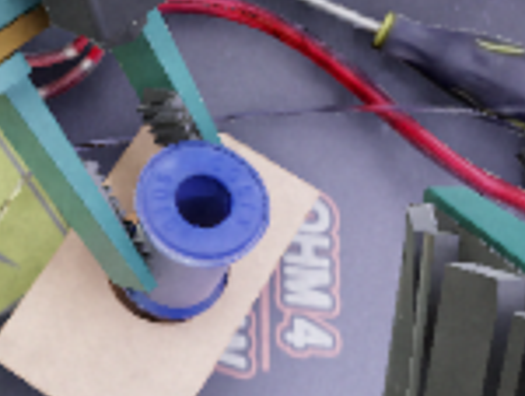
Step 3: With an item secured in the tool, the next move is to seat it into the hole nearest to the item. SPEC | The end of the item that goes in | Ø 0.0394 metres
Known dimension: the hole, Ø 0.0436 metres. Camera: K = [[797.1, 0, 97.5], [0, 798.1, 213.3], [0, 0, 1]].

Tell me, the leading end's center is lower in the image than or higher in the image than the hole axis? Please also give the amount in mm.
1.8 mm lower
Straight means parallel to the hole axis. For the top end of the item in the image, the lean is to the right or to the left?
right
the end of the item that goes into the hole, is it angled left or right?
left
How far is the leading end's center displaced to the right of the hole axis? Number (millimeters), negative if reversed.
2.0
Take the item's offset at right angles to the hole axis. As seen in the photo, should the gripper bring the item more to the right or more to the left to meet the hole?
It should bring it more to the left.
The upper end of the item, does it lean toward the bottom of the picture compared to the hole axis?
no
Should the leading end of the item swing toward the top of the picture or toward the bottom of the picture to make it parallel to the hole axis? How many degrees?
9° up
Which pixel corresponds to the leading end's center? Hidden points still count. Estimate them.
(172, 265)
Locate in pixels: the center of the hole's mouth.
(165, 263)
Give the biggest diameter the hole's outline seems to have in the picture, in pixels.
122
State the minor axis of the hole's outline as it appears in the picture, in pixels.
119
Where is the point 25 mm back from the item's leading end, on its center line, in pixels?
(186, 238)
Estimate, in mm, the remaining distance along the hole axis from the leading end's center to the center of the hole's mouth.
Unclear when looking along the axis: roughly 0 to 12 mm. A side view would settle it.
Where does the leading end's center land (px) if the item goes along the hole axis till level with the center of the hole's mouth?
(171, 268)
